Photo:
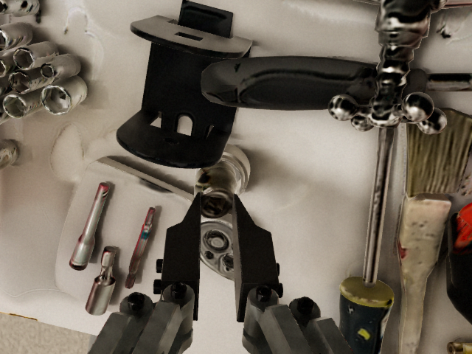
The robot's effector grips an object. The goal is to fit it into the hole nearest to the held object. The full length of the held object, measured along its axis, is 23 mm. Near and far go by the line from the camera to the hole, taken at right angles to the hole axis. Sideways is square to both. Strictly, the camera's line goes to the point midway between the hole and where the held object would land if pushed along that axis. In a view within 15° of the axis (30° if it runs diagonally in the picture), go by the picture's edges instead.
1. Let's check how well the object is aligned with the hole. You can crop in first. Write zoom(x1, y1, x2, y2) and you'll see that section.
zoom(150, 110, 280, 240)
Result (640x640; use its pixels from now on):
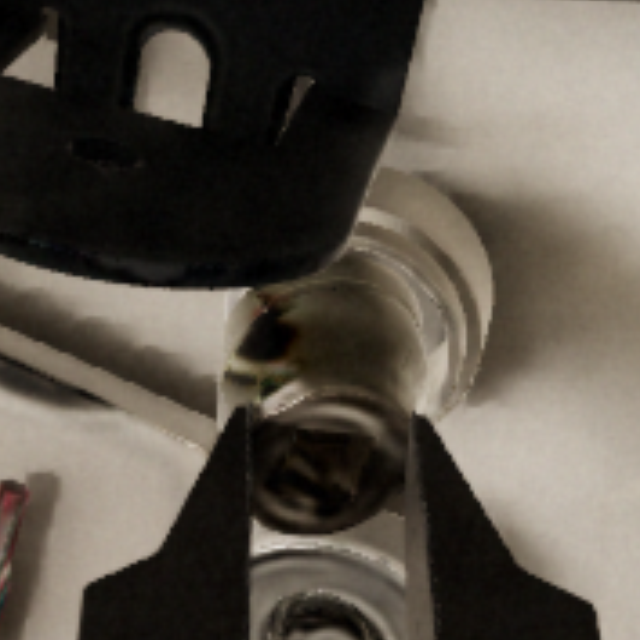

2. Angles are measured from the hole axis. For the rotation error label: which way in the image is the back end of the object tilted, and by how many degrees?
Right, 13°

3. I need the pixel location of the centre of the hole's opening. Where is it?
(348, 341)

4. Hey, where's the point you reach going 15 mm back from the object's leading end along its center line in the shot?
(323, 428)

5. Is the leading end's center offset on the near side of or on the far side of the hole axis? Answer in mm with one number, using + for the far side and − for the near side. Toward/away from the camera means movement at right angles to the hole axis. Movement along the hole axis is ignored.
-6.3

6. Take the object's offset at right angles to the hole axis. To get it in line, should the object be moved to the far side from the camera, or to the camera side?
To the far side from the camera, 6.3 mm.

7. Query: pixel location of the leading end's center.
(321, 335)

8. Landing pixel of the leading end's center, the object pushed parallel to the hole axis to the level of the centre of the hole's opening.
(345, 279)

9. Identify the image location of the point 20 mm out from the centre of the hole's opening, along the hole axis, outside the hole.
(318, 421)

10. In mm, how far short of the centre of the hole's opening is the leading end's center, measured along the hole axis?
15.3 mm

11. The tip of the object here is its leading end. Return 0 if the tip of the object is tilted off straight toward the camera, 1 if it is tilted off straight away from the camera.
0

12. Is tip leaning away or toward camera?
toward

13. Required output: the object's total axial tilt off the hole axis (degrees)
15
